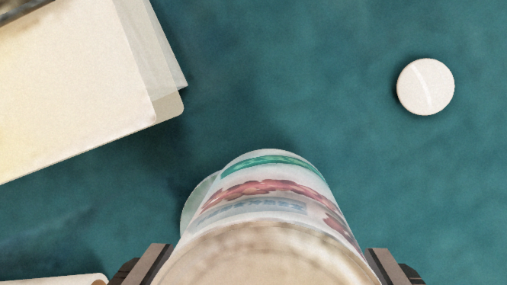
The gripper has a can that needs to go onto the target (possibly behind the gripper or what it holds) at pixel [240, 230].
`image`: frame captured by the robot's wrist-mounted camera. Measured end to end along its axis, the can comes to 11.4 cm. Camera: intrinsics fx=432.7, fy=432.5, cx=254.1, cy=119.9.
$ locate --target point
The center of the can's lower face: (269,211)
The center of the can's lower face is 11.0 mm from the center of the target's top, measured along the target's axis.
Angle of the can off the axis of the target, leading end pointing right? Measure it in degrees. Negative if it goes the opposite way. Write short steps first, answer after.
Leading end at (269,211)
50 mm back along its center line: (269,248)
If it were straight, that would be at (269,250)
The difference has a component of 0.3 px left
At about 2.53 px/mm, that's 0.3 / 2.53 = 0.1 mm
Its tail end leans asin(0.1 / 50) = 0° that way
=> 0
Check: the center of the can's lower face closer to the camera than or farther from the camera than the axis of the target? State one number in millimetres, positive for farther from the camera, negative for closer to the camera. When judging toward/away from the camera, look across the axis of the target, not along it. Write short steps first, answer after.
Leading end at (269,211), target at (240,230)
Gap along the axis ≈ 11.0 mm
Pushed straight on, it lands at (269,205)
Its miss has a component of 28.2 px closer to the camera
Scale that way ≈ 1.81 px/mm
Offset = 28.2 / 1.81 = 15.6 mm
=> -15.6
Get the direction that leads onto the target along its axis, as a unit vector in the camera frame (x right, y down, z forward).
[0.04, -0.10, 0.99]
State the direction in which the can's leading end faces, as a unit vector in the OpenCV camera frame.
[0.04, -0.09, 1.00]
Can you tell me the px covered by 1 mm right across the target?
1.8
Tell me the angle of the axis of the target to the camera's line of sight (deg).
20
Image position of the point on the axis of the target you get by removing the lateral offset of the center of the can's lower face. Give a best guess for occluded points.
(239,237)
